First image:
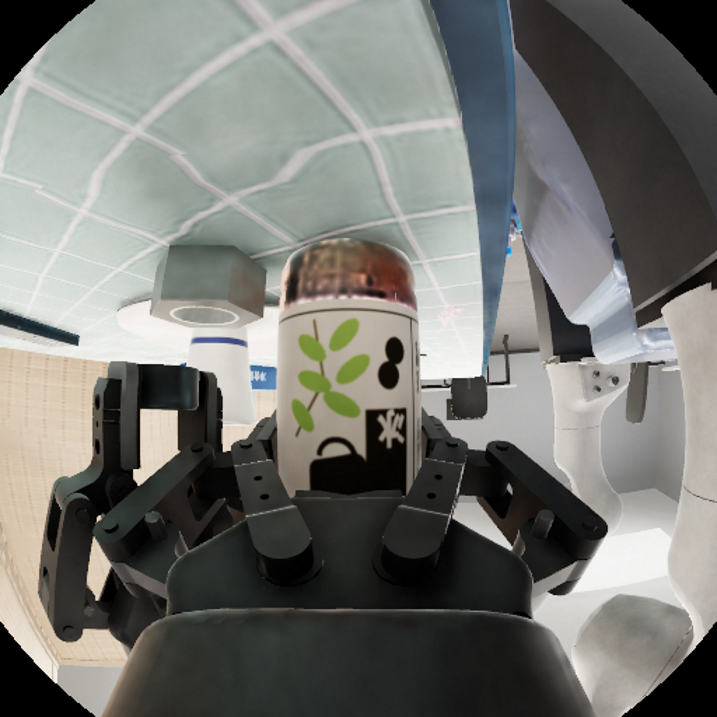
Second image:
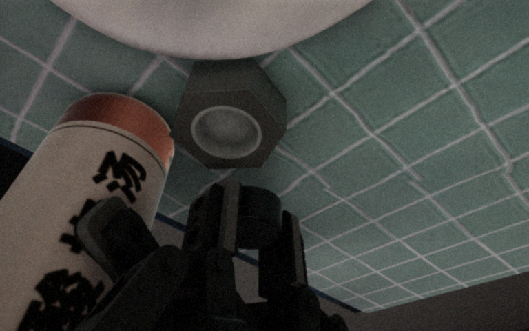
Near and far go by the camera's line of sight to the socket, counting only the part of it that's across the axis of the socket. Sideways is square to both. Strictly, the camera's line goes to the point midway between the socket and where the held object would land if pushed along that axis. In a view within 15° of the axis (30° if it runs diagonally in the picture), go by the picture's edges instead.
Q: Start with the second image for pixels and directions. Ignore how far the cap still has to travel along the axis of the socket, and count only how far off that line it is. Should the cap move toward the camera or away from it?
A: toward

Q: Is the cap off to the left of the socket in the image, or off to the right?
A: It's off to the right.

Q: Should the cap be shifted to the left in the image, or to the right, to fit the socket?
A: It should be shifted to the left.

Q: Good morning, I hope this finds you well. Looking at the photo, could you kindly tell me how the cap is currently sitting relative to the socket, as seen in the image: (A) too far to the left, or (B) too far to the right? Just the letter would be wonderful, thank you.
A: B
